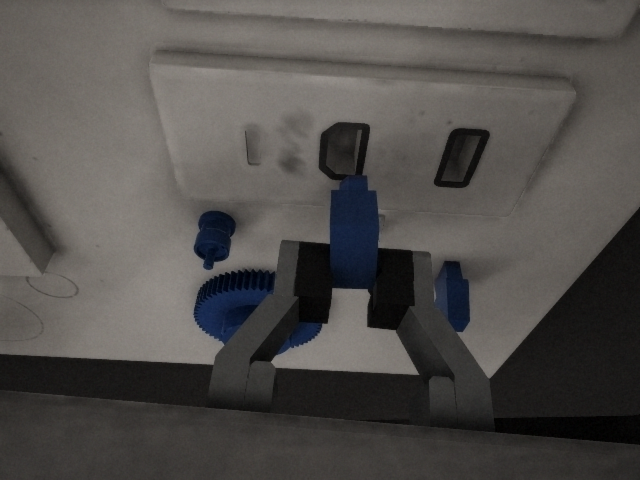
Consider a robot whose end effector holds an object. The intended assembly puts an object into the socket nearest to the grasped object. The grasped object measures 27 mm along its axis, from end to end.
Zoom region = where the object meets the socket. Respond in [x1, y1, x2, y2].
[240, 80, 470, 310]
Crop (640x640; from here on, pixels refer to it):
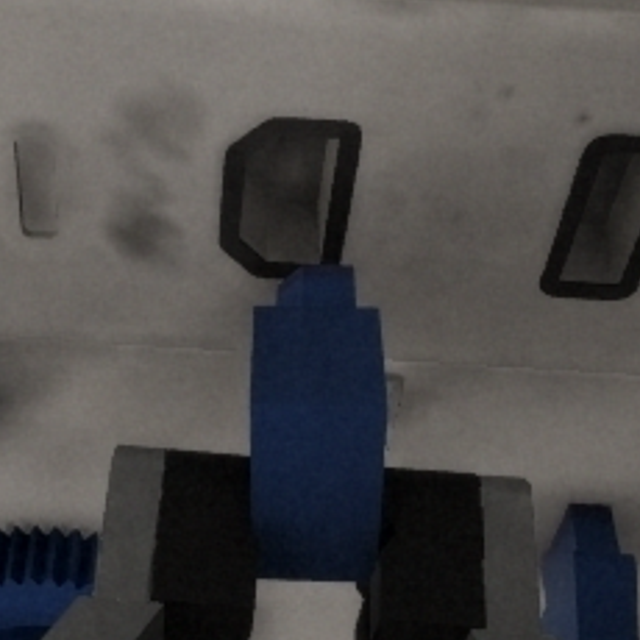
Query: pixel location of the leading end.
[313, 336]
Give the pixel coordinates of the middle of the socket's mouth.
[286, 204]
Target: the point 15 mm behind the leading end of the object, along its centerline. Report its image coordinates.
[314, 420]
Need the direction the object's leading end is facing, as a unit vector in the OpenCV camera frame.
[0.05, -0.62, 0.79]
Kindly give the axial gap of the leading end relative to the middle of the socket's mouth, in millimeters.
14.5
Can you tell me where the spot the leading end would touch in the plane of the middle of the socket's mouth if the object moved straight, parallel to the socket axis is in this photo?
[311, 245]
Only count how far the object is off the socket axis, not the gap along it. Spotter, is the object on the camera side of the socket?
No
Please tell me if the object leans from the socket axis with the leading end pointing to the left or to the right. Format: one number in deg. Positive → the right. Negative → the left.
+0.7
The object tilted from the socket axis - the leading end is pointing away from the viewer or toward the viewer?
Away
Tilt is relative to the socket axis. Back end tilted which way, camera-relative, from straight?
Toward the camera.
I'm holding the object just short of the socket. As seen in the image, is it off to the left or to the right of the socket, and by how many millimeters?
To the right, 2.8 mm
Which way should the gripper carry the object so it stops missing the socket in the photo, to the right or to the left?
It should carry it to the left.
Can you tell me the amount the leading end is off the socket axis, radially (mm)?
6.8
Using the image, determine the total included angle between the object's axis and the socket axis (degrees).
13.0
